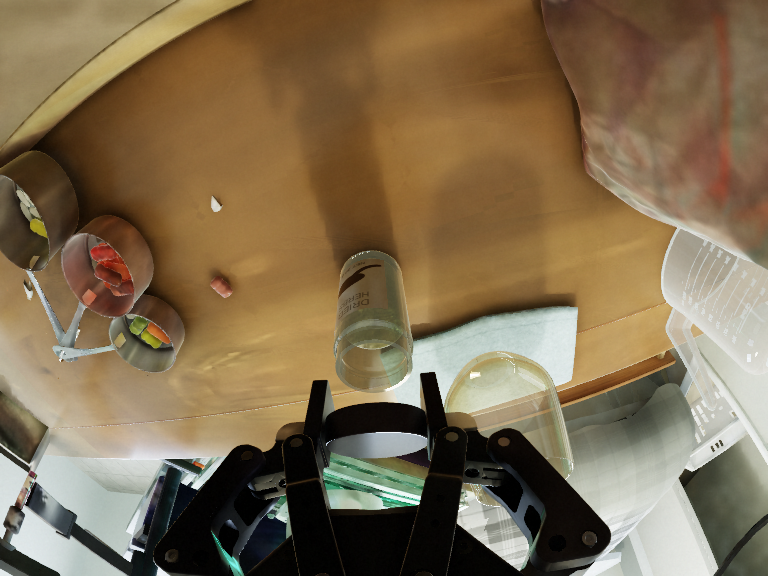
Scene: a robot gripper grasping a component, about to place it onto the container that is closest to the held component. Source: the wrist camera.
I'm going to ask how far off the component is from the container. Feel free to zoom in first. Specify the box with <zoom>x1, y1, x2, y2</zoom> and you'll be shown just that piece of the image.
<zoom>270, 330, 440, 500</zoom>
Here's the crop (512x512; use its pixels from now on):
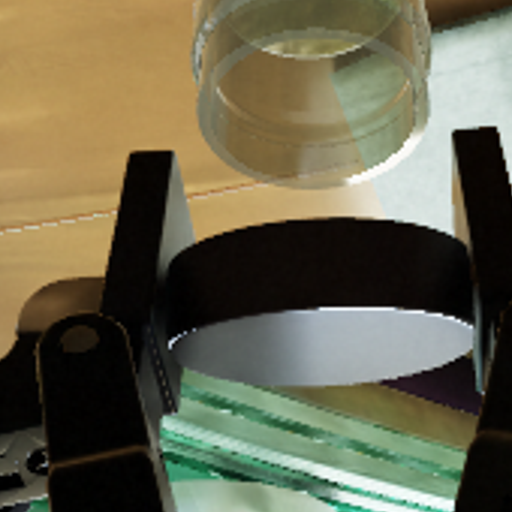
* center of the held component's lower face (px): [320, 272]
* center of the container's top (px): [313, 115]
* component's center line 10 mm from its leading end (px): [323, 338]
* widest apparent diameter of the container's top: 231 px
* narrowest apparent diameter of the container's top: 158 px
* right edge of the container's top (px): [431, 110]
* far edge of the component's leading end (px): [321, 316]
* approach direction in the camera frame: [-0.05, -0.55, 0.83]
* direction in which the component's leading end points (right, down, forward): [-0.06, -0.77, 0.64]
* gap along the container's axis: 32.1 mm
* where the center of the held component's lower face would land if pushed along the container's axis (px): [313, 114]

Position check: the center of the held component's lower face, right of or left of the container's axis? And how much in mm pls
0.0 mm

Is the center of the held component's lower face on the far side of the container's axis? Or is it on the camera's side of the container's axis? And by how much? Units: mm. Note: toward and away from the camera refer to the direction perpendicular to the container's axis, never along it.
0.1 mm to the camera's side

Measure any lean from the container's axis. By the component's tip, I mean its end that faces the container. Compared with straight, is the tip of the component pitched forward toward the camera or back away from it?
The tip is pitched forward toward the camera.

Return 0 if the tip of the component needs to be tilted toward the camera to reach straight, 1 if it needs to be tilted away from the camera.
1
